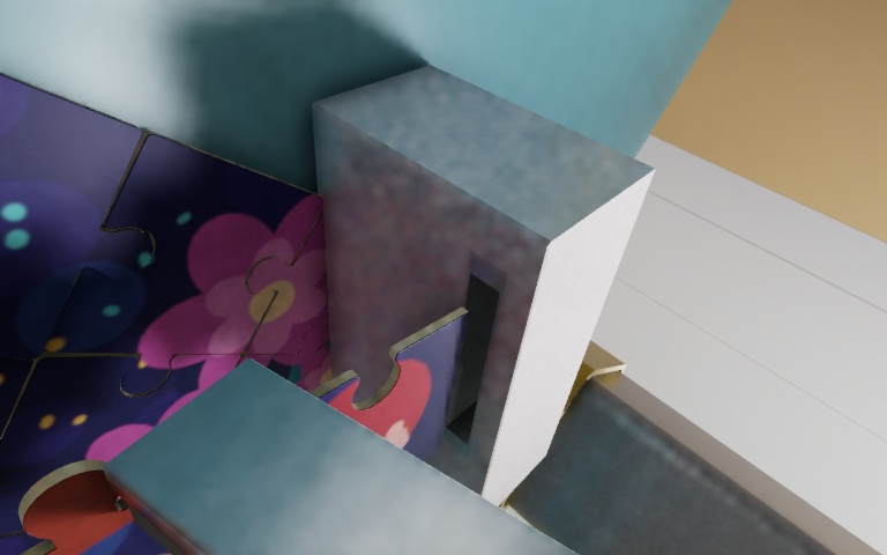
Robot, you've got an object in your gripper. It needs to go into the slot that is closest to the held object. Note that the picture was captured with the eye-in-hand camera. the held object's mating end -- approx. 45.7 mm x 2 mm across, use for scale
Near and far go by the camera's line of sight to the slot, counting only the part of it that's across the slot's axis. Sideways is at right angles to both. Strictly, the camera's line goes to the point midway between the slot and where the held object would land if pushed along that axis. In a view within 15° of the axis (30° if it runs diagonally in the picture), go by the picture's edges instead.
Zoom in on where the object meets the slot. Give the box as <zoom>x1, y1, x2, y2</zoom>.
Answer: <zoom>310, 160, 610, 460</zoom>
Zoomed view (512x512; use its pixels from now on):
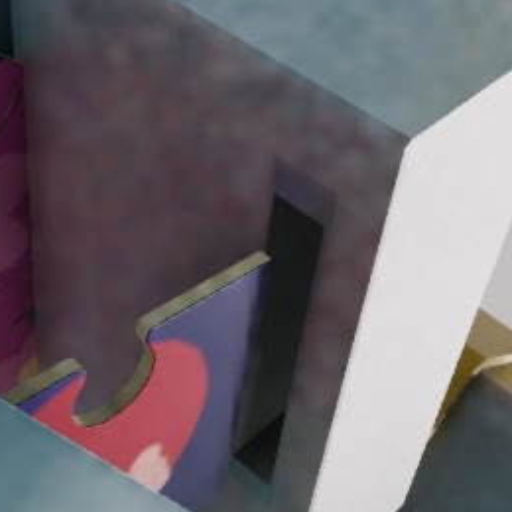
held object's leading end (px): [241, 382]
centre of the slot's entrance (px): [271, 358]
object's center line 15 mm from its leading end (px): [149, 443]
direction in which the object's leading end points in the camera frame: [0.73, -0.37, 0.58]
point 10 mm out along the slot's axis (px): [217, 402]
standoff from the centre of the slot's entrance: 4 mm
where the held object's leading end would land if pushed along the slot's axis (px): [260, 367]
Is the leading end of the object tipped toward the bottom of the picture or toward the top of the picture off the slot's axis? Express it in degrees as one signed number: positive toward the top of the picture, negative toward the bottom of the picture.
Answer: -5
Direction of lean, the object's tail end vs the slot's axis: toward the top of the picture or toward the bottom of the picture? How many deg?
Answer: up, 5°
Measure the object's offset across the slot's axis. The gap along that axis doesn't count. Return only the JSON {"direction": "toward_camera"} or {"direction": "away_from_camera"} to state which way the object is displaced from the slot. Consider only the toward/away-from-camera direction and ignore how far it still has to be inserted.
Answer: {"direction": "away_from_camera"}
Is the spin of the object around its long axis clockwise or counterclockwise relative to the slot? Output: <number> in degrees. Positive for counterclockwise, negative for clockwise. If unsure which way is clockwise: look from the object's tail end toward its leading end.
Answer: -1
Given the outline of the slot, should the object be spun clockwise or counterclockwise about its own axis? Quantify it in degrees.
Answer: counterclockwise, 1°
